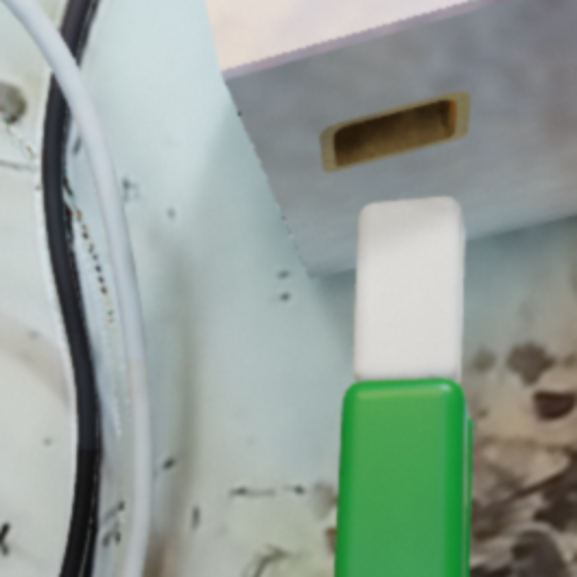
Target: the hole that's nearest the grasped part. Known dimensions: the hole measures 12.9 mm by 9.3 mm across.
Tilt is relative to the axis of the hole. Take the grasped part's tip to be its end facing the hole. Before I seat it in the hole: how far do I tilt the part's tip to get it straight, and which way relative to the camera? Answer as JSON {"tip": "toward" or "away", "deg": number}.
{"tip": "toward", "deg": 9}
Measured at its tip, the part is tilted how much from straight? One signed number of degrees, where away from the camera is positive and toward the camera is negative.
+9°
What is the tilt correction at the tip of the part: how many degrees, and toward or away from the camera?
9° toward the camera
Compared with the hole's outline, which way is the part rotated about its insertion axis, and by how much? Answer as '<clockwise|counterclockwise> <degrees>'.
counterclockwise 8
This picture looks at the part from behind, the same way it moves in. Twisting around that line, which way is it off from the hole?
Counterclockwise.
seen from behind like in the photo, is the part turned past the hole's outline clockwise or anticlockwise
anticlockwise
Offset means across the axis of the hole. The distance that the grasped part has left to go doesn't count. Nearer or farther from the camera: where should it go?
farther
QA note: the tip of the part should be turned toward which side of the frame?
Left
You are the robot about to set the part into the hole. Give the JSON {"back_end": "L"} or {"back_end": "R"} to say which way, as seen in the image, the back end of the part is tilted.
{"back_end": "L"}
